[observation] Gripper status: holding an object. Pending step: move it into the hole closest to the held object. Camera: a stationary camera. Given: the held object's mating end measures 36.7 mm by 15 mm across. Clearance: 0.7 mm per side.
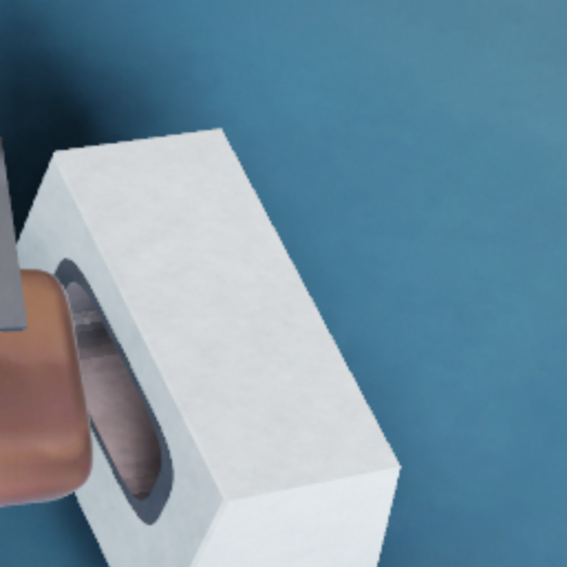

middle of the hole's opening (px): [107, 390]
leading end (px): [69, 384]
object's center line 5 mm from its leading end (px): [41, 385]
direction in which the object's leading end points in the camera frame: [0.78, -0.01, 0.63]
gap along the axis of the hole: 11.5 mm
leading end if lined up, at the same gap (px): [41, 402]
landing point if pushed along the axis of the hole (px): [135, 372]
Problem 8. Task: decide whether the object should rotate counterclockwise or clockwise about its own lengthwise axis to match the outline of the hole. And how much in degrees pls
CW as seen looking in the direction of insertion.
23.1 degrees counterclockwise
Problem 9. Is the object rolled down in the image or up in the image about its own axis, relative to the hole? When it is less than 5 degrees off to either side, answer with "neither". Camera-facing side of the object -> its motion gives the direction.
down
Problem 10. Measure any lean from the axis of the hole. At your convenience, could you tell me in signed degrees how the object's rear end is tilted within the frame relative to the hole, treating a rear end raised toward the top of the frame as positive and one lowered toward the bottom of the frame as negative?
+7.2°
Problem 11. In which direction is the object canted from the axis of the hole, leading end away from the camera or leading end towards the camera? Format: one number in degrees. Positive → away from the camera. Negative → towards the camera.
6.0
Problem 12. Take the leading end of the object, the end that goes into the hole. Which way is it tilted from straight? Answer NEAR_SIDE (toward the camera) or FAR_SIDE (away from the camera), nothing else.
FAR_SIDE
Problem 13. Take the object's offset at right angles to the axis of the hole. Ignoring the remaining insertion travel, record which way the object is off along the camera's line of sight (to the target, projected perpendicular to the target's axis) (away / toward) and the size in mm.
Toward, 11.0 mm
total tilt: 9.3 degrees
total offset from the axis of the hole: 11.2 mm
